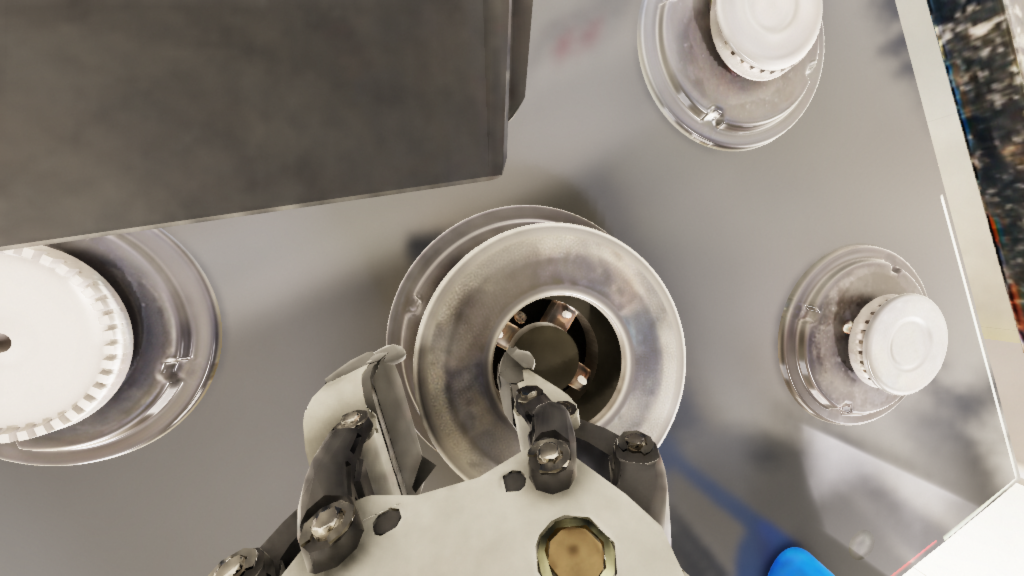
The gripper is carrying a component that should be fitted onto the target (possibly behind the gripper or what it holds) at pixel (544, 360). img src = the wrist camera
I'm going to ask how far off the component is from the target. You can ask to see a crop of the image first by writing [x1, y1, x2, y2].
[340, 130, 720, 510]
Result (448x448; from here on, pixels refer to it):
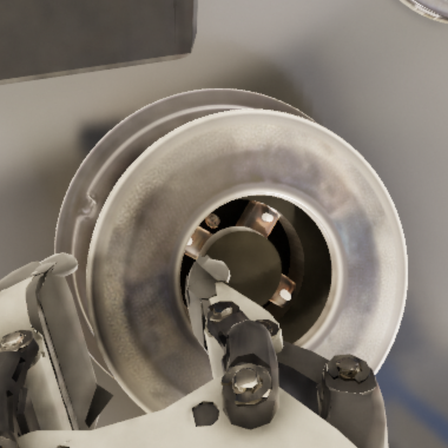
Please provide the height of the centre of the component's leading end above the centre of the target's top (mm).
23 mm
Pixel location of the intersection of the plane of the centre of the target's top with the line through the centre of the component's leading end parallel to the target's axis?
[243, 259]
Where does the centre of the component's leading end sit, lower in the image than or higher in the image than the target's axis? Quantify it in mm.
higher, 6 mm
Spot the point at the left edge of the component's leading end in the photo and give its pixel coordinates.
[86, 283]
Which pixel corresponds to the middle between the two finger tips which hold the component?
[138, 295]
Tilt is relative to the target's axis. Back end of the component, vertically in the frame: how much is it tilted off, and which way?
5°, up
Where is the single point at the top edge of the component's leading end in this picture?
[255, 109]
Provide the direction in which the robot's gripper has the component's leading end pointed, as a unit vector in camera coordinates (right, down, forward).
[-0.18, 0.03, 0.98]
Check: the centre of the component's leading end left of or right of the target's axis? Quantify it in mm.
right, 1 mm
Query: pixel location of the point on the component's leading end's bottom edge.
[261, 442]
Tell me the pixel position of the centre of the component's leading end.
[258, 274]
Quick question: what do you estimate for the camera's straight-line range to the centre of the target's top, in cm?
18.1 cm
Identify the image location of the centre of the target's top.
[241, 272]
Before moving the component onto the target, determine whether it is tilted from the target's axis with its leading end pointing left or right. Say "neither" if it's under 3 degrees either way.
neither
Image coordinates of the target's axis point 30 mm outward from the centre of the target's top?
[261, 294]
